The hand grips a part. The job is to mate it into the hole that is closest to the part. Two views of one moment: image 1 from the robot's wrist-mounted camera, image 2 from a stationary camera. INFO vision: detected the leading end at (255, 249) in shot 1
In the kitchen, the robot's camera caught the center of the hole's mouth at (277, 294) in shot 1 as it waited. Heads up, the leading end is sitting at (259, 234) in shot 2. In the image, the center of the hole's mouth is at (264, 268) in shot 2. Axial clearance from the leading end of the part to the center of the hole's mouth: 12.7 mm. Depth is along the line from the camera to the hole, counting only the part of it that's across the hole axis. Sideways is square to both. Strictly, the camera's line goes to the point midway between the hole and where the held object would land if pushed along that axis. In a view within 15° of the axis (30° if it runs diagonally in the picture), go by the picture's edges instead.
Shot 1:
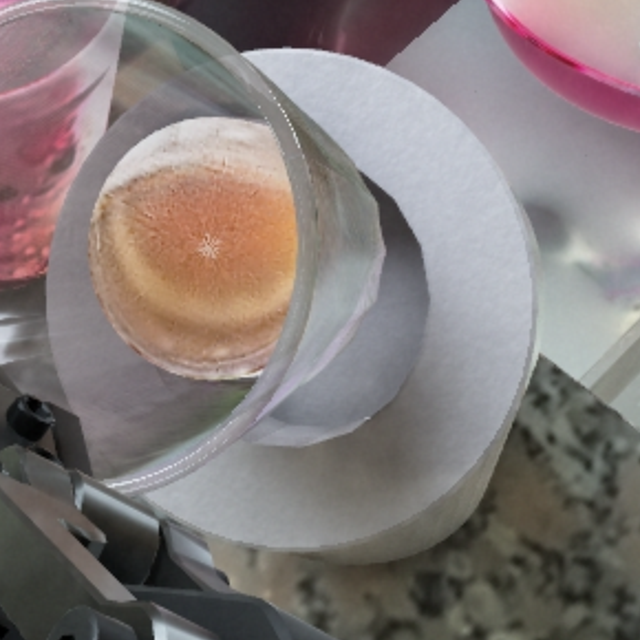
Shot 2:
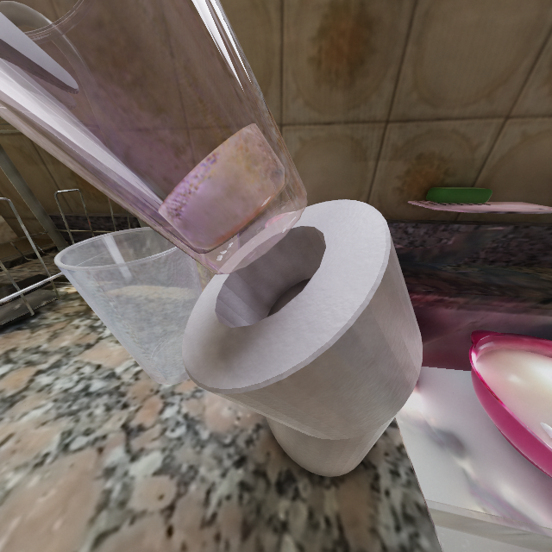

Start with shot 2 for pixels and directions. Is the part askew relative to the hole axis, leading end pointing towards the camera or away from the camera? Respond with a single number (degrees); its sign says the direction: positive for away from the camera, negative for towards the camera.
-2
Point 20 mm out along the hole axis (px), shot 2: (234, 234)
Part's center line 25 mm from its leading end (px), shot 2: (216, 182)
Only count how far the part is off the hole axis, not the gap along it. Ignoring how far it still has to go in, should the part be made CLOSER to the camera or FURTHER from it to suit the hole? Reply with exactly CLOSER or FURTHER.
CLOSER
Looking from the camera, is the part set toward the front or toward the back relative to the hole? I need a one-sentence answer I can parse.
It is set toward the back.
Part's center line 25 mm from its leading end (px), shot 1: (217, 247)
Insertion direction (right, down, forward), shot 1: [0.30, 0.13, 0.94]
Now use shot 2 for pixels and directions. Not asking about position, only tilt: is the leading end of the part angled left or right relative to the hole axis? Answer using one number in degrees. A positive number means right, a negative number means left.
1
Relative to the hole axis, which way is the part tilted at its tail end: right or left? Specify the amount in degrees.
1° left
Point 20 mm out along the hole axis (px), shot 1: (255, 295)
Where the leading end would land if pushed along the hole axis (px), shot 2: (275, 255)
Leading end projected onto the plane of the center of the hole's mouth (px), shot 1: (269, 250)
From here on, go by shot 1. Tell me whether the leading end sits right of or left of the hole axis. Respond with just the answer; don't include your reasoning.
Left
